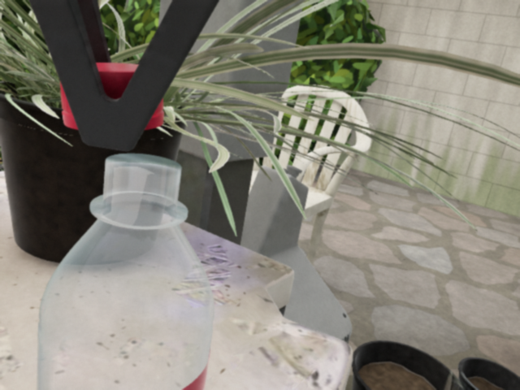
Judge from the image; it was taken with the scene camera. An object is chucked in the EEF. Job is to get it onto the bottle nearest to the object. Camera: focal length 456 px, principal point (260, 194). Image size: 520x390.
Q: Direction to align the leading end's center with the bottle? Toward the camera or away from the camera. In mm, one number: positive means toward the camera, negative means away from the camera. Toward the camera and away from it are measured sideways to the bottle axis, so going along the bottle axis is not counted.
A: +5.5
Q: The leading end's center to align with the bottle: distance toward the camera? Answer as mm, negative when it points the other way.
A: +5.5
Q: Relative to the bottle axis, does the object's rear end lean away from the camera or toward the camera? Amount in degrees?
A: toward, 1°
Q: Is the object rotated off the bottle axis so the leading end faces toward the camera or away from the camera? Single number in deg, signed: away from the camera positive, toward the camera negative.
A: +1
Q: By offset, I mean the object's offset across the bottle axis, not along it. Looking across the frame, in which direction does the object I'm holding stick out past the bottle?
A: To the left.
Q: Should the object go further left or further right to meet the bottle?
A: right
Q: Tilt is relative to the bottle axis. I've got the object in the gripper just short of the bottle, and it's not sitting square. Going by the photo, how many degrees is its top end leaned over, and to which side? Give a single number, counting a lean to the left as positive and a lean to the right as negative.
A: 7°
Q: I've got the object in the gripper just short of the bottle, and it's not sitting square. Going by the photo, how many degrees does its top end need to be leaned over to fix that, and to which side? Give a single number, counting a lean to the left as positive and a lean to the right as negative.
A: -7°
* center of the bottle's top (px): (144, 163)
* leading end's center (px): (115, 122)
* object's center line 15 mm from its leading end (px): (112, 75)
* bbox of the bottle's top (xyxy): [105, 153, 181, 174]
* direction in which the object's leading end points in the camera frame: [-0.05, 0.94, 0.34]
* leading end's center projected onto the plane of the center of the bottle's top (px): (112, 156)
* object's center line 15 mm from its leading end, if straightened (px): (118, 76)
